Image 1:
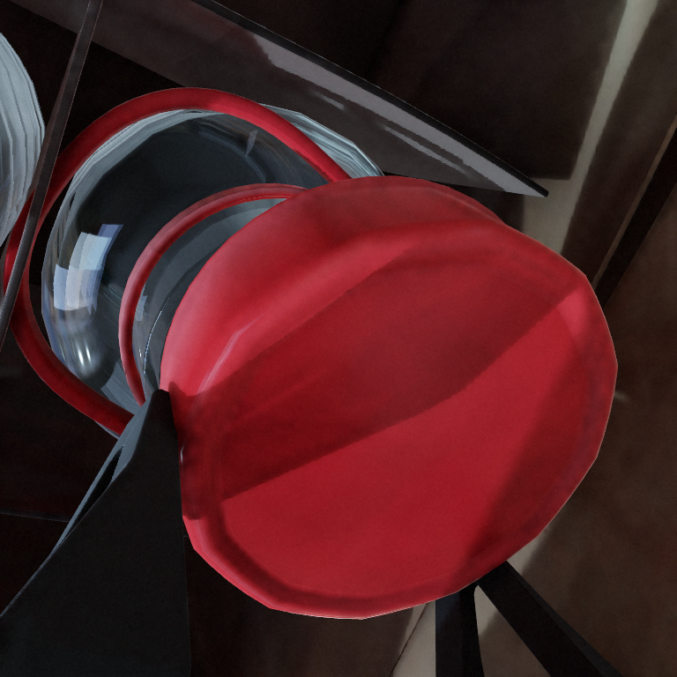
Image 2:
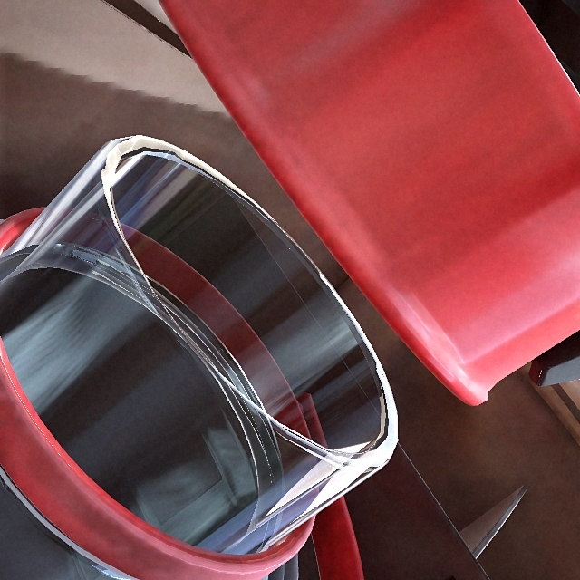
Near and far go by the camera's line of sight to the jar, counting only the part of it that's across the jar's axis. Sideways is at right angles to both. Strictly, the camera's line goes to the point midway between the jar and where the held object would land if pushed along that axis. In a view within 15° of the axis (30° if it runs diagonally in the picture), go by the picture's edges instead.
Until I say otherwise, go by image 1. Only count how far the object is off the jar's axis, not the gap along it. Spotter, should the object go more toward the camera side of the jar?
No
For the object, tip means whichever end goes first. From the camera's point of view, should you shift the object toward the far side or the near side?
The far side
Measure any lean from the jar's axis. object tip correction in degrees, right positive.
-7
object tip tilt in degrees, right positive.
7
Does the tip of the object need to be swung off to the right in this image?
No.
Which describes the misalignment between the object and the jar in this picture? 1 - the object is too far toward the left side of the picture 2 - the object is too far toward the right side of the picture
2
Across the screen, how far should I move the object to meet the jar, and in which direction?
13 mm to the left
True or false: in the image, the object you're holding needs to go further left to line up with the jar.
True
